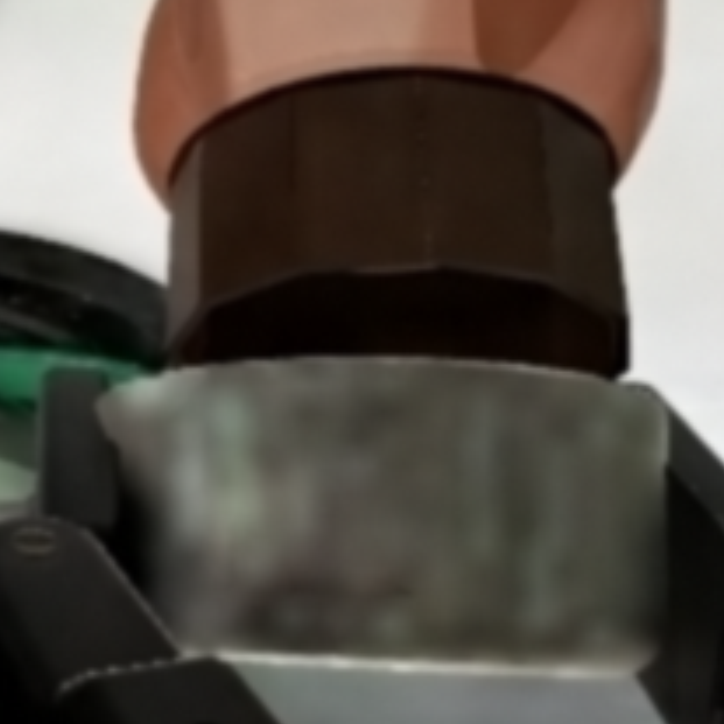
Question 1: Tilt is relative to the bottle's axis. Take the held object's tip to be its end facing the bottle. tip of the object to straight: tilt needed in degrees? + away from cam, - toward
+12°
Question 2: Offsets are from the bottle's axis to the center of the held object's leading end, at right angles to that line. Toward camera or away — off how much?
7.8 mm toward the camera.
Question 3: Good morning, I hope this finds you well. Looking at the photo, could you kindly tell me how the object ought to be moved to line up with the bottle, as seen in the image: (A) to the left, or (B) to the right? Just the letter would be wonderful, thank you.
B
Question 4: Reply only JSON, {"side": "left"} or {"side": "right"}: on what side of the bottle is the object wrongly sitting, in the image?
{"side": "left"}
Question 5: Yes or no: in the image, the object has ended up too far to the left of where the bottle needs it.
Yes
